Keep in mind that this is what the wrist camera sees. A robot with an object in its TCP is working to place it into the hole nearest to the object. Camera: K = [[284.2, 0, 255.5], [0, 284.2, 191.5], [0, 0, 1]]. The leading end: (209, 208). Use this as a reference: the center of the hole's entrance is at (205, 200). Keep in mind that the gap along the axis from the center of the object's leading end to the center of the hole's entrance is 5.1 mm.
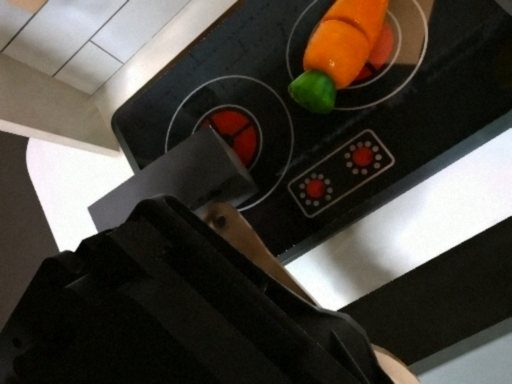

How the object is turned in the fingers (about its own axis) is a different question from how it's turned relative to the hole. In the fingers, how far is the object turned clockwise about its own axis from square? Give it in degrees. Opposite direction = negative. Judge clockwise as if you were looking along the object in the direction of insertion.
16
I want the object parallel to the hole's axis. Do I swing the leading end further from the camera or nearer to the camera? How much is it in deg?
nearer, 1°
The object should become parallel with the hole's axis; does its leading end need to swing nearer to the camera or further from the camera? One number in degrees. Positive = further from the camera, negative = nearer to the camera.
-1
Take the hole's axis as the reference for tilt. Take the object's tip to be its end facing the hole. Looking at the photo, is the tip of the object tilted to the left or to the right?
To the left.
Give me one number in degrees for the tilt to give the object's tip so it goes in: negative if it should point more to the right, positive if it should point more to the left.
-12°
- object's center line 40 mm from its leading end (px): (258, 263)
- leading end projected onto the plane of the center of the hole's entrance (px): (204, 200)
